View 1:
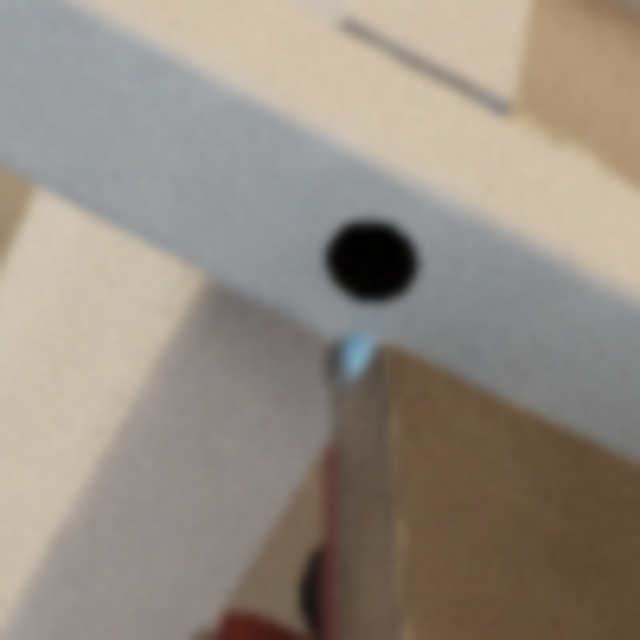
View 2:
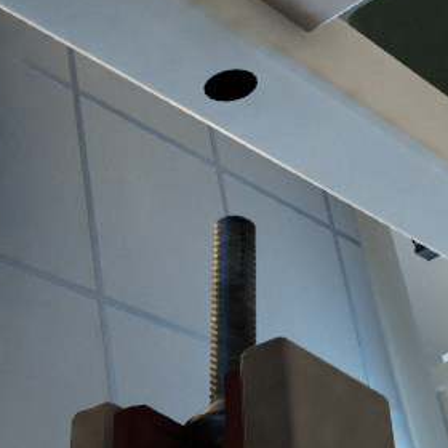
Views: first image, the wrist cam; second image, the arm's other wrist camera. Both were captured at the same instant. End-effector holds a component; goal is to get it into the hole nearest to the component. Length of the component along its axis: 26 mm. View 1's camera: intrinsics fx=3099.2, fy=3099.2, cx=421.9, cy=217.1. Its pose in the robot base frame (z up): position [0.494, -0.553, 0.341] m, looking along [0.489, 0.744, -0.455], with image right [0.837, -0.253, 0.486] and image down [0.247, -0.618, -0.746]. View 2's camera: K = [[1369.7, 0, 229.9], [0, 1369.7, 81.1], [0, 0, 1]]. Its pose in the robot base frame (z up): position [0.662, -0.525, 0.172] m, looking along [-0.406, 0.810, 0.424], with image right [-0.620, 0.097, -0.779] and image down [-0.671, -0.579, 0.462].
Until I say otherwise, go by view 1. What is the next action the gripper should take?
Swing the component's tail end 10° to the left, pivoting on its leading end. Move the component 0.9 mm to the left and 2.9 mm further from the camera. Then push it straight in.
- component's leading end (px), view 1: (363, 358)
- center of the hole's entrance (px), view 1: (372, 261)
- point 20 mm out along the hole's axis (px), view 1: (335, 415)
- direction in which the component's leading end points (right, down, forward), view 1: [-0.08, -0.48, 0.88]
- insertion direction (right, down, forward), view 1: [0.10, -0.47, 0.88]
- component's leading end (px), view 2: (234, 224)
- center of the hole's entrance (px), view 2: (230, 85)
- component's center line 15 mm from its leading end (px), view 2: (233, 343)
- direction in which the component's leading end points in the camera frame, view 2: [0.01, -0.76, 0.65]
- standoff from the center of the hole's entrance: 17.4 mm
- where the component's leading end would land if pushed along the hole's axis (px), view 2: (210, 97)
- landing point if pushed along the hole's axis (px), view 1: (393, 228)

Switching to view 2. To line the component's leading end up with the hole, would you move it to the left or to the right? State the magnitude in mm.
right, 2.6 mm

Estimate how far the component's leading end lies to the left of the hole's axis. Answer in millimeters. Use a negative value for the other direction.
2.6
